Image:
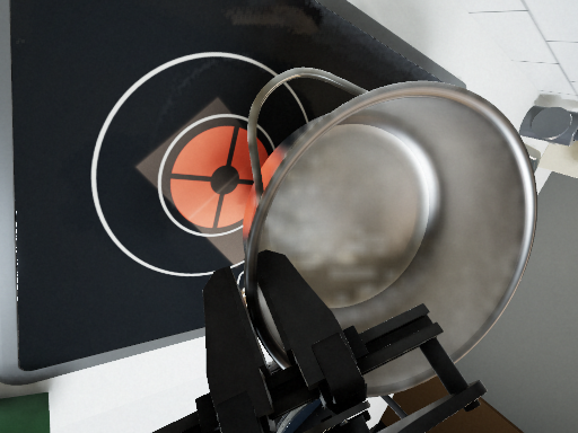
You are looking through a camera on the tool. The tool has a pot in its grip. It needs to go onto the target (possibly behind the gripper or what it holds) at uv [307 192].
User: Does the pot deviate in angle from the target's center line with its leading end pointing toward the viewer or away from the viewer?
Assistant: Away
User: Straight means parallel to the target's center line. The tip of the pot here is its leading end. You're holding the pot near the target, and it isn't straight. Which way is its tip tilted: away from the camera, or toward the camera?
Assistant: away
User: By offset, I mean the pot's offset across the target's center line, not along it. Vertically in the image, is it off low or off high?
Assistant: Low
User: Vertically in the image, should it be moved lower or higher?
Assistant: Higher
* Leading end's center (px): [346, 221]
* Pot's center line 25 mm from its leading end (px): [371, 237]
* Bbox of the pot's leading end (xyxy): [254, 124, 425, 304]
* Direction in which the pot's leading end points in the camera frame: [-0.28, -0.26, 0.93]
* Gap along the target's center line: 34.3 mm
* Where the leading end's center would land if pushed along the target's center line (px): [305, 196]
